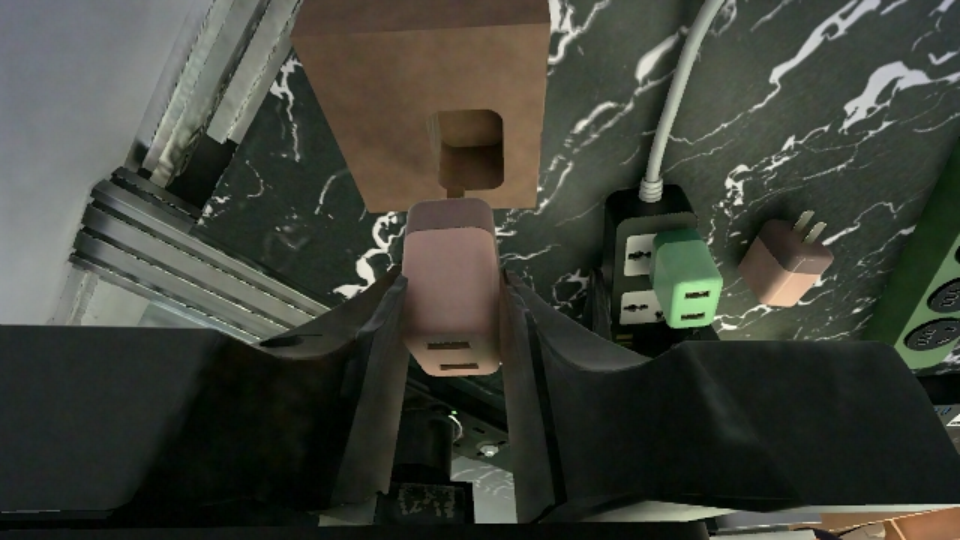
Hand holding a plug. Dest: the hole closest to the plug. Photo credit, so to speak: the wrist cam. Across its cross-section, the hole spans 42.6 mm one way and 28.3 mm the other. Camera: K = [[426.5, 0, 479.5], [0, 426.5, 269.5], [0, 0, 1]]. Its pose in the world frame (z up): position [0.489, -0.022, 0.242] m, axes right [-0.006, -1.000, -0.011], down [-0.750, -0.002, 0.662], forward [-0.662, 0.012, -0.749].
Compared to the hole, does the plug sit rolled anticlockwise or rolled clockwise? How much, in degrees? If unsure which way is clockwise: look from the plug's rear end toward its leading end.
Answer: anticlockwise, 4°

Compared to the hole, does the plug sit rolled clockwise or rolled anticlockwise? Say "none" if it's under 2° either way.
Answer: anticlockwise

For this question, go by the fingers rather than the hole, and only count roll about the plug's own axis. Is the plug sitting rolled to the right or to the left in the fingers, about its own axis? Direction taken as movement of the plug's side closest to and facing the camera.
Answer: left

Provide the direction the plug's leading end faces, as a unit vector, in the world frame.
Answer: [0.30, 0.01, -0.95]

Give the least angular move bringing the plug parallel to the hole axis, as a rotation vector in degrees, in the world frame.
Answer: [0, -1, 0]

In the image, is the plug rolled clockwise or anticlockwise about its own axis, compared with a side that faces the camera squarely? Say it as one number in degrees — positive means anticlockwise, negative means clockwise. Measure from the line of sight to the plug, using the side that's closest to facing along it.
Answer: +11

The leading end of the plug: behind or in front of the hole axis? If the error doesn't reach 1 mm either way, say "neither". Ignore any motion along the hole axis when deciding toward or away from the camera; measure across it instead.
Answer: neither
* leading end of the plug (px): (458, 198)
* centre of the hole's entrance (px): (468, 154)
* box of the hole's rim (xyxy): [423, 108, 504, 191]
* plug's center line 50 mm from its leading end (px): (454, 322)
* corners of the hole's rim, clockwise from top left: (423, 111), (503, 108), (504, 189), (440, 191)
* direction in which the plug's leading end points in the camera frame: [0.00, -0.86, 0.52]
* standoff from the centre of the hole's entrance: 23 mm
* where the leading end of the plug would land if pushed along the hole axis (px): (460, 153)
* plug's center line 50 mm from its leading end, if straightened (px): (453, 323)
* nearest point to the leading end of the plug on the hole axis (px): (466, 198)
